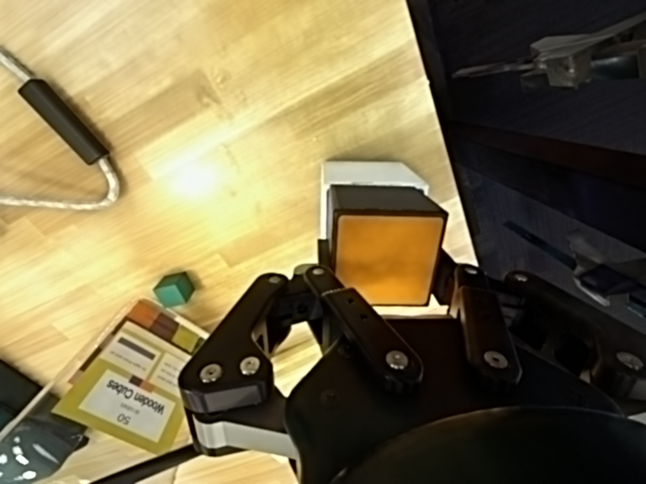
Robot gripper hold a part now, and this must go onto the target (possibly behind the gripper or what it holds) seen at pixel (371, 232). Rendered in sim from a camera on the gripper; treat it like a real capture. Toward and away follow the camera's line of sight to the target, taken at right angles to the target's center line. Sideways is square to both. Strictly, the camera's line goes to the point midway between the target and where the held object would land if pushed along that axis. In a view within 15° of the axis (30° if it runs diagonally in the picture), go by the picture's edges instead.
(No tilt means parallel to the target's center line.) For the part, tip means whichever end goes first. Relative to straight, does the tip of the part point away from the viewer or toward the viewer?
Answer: away
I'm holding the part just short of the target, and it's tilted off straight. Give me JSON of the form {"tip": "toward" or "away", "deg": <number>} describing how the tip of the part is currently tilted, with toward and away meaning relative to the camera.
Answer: {"tip": "away", "deg": 3}
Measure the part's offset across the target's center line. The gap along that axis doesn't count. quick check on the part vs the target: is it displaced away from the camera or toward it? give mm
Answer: toward the camera, 12 mm
